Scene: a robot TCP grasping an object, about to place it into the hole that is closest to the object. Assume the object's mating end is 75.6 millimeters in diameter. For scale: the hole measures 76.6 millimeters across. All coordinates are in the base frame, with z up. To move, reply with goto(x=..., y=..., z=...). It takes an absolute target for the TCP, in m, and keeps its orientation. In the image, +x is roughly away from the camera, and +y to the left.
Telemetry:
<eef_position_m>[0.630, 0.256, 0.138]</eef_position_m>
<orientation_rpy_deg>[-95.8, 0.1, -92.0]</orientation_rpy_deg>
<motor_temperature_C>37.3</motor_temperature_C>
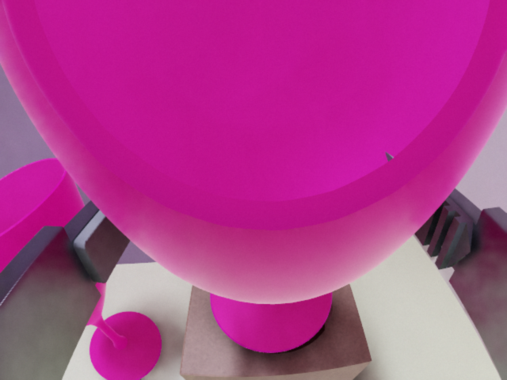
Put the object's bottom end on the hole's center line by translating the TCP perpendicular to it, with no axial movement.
goto(x=0.633, y=0.253, z=0.138)
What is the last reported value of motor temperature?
37.3 C
